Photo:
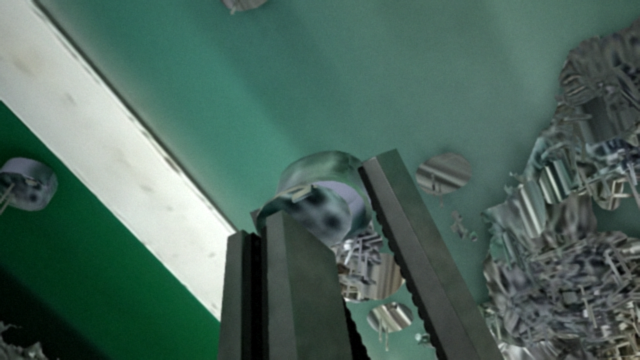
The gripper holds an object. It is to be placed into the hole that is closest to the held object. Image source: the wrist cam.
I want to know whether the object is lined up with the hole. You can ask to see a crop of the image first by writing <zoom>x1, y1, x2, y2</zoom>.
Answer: <zoom>180, 80, 390, 290</zoom>
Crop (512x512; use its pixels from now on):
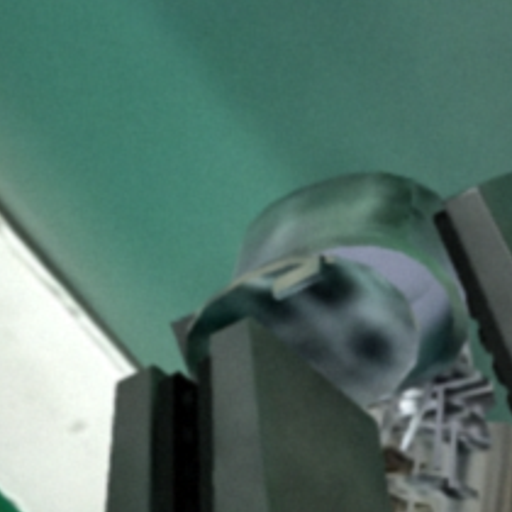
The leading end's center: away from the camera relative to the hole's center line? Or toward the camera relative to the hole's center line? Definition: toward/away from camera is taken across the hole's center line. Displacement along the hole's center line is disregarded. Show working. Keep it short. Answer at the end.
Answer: Leading end at (302, 341), hole at (345, 325)
Gap along the axis ≈ 12.5 mm
Pushed straight in, it lands at (314, 265)
Its miss has a component of 55.3 px toward the camera
Scale that way ≈ 7.17 px/mm
Offset = 55.3 / 7.17 = 7.7 mm
=> Toward
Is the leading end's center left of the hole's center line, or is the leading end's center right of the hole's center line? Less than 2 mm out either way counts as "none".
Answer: Left
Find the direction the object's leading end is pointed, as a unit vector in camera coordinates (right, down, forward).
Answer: [0.07, -0.60, 0.79]
